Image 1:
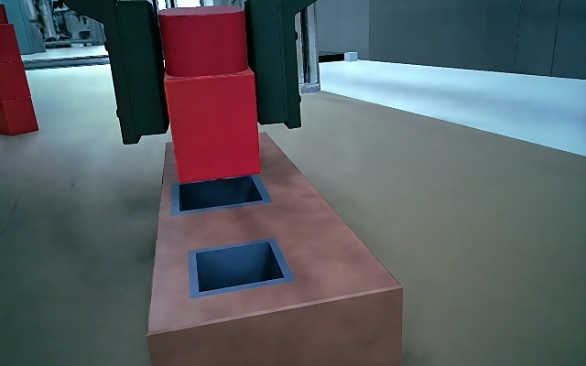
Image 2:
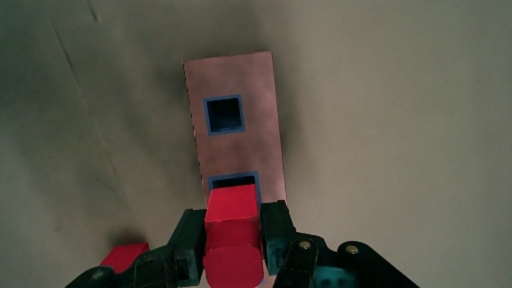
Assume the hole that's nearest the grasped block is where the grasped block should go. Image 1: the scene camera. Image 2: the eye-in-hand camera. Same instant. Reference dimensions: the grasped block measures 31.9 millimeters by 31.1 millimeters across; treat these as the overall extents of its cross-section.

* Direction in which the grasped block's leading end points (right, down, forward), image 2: [-0.05, -0.31, 0.95]

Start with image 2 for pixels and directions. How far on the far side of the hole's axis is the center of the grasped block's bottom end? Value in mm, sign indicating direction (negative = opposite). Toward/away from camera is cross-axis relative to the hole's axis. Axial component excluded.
0
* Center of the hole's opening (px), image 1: (218, 191)
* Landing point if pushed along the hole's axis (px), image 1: (220, 192)

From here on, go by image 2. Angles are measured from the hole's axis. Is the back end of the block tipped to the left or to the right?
right
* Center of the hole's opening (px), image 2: (236, 198)
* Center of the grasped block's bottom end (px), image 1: (217, 162)
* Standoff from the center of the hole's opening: 13 mm
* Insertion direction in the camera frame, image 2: [-0.04, -0.18, 0.98]
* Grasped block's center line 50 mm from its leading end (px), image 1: (203, 35)

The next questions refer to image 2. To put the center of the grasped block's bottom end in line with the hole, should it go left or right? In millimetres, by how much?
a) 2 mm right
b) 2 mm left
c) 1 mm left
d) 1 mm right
c
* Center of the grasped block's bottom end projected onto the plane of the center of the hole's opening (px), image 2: (237, 198)
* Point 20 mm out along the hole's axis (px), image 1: (213, 145)
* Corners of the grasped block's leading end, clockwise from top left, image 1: (177, 151), (248, 144), (261, 173), (178, 183)
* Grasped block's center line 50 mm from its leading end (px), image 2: (234, 256)

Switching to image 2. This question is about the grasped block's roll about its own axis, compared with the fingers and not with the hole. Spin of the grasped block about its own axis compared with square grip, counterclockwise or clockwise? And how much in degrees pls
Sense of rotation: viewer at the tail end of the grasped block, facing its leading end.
Counterclockwise, 1°

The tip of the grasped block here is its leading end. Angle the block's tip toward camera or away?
away

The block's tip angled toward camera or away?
toward
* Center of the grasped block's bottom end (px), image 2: (236, 205)
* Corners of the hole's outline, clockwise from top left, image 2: (212, 180), (254, 175), (259, 215), (218, 220)

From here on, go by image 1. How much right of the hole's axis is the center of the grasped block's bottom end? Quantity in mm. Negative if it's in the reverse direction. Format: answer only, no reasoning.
+1

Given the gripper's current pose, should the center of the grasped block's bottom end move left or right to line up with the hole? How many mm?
Left, 1 mm

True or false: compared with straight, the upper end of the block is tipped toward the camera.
True
